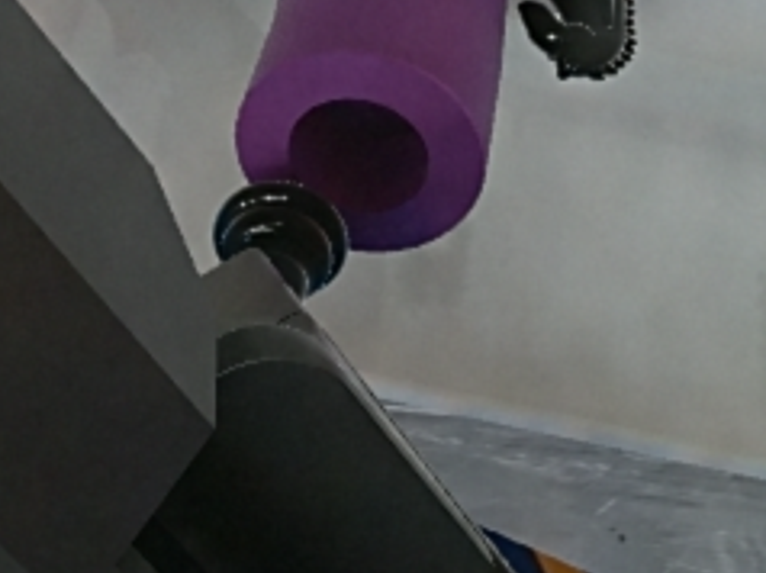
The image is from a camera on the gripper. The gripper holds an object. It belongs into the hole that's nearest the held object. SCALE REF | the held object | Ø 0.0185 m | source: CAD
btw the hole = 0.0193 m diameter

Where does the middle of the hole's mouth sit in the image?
(357, 156)
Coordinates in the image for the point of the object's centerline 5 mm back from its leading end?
(276, 255)
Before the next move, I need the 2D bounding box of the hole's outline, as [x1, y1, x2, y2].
[287, 98, 429, 212]
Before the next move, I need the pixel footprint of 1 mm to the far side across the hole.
5.8
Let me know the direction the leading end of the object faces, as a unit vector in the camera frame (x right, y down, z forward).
[0.16, -0.46, 0.87]
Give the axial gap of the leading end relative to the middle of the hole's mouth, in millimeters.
5 mm
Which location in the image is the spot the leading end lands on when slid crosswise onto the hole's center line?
(351, 181)
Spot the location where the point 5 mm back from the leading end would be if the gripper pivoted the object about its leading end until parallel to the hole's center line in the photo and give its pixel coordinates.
(274, 256)
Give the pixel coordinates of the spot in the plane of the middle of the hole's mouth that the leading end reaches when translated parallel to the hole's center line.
(289, 207)
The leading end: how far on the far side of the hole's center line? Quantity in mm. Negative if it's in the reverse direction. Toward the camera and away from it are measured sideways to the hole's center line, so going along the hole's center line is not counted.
12
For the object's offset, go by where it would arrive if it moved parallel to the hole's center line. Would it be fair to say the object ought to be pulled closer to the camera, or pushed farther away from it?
pulled
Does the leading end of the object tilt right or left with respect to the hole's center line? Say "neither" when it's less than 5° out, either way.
neither
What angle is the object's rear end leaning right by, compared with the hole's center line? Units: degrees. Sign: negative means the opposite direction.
2
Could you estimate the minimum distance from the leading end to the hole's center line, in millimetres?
14 mm
